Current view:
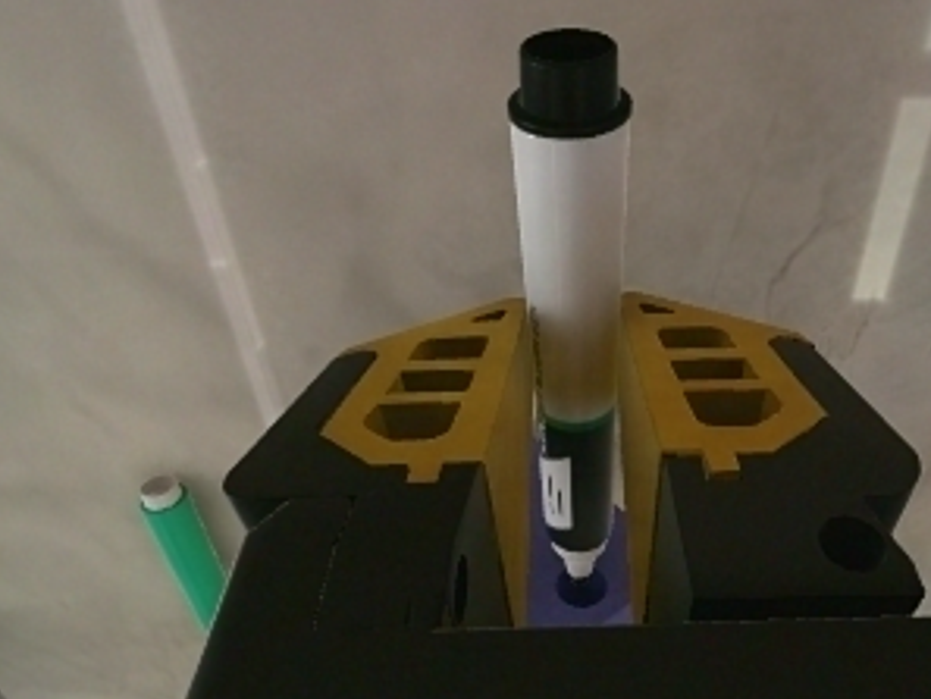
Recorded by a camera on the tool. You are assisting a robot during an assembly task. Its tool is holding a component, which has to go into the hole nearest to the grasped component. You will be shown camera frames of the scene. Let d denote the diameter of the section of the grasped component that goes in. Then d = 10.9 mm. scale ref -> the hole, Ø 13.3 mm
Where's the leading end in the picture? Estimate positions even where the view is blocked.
(580, 582)
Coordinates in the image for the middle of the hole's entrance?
(581, 585)
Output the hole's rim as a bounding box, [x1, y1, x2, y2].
[555, 565, 607, 607]
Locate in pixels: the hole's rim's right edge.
(607, 585)
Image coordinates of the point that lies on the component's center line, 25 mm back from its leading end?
(579, 526)
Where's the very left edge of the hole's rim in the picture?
(555, 585)
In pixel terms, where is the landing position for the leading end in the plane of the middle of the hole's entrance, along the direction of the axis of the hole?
(580, 585)
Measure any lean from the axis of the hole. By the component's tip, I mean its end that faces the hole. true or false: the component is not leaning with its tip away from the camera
false
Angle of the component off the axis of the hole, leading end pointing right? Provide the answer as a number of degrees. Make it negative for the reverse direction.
1
